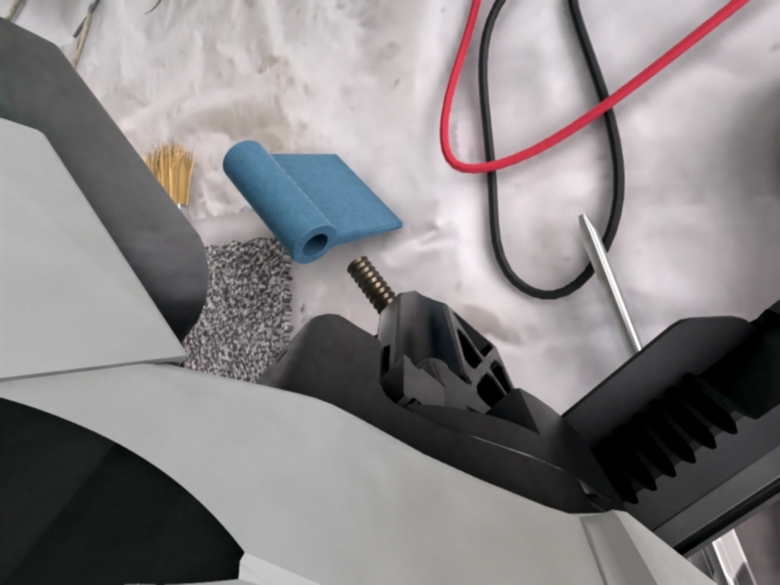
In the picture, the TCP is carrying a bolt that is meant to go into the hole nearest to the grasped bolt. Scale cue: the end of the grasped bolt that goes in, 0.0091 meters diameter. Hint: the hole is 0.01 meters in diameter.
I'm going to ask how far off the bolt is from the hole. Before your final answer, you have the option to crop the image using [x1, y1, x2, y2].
[290, 170, 450, 330]
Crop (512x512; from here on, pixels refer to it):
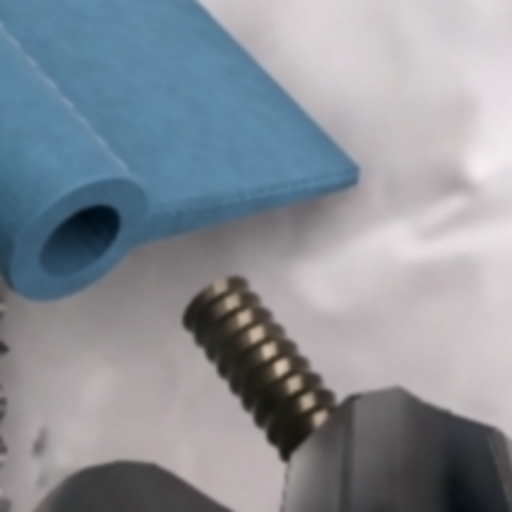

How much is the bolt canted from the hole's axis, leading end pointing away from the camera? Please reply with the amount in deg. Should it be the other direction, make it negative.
+4.6

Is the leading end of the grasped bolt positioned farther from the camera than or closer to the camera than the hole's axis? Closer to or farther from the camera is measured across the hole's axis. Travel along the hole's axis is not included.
farther

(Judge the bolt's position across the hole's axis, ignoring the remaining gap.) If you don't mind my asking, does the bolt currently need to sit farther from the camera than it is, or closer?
closer

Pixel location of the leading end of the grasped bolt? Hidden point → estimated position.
[216, 305]

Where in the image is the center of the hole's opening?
[80, 241]

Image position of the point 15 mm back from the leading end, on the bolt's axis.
[294, 408]

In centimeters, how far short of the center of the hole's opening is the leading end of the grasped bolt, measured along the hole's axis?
1.35 cm

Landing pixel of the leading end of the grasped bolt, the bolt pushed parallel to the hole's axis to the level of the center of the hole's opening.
[143, 220]

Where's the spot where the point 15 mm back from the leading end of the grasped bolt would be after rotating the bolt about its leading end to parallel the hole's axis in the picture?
[304, 406]

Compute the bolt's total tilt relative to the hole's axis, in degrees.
5.8 degrees
